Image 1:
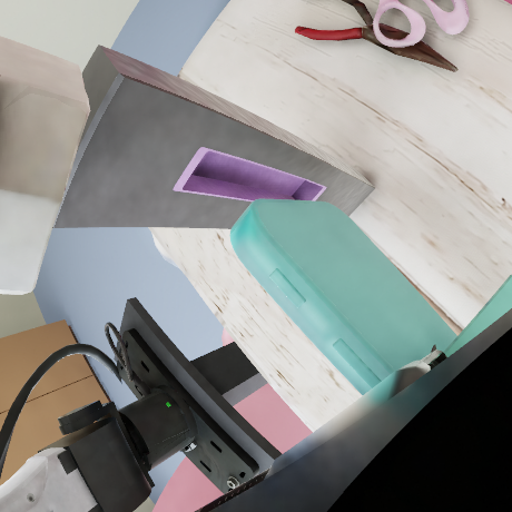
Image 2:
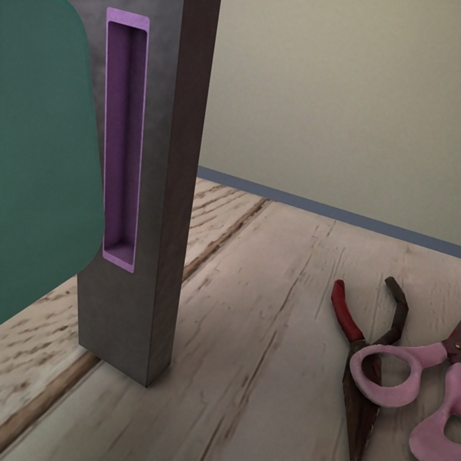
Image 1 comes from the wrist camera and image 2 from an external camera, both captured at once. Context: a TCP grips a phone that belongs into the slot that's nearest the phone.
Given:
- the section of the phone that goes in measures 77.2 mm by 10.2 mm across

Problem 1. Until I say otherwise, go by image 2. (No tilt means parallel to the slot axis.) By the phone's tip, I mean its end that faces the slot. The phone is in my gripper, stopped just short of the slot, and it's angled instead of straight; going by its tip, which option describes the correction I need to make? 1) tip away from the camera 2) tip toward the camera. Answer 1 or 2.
1
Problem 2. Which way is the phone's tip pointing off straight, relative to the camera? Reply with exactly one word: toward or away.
toward
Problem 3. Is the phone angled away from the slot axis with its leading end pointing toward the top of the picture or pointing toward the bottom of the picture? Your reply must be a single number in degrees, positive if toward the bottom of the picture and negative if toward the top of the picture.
-5
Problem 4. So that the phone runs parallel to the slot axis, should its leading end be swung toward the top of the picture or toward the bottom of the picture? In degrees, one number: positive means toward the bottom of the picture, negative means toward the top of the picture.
5
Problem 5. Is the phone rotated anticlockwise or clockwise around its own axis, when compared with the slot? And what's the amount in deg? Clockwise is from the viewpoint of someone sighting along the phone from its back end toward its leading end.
0°
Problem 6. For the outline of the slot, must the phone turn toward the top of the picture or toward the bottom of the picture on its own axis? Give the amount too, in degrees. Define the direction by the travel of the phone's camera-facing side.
0°
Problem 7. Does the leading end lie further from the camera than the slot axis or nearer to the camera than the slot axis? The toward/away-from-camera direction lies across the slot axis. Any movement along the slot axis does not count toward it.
nearer
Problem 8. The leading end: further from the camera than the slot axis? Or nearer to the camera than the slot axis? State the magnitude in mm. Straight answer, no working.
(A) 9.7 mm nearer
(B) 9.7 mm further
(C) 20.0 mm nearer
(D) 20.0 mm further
A
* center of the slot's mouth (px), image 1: [268, 186]
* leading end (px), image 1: [289, 209]
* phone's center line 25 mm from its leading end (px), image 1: [340, 265]
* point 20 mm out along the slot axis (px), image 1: [300, 221]
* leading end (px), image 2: [86, 139]
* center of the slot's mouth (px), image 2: [122, 159]
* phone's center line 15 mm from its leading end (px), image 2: [40, 157]
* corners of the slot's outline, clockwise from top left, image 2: [108, 19], [148, 30], [133, 266], [103, 250]
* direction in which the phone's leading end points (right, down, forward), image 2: [0.54, -0.46, 0.70]
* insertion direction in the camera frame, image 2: [0.49, -0.38, 0.79]
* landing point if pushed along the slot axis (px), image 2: [133, 126]
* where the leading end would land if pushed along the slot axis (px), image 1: [256, 173]
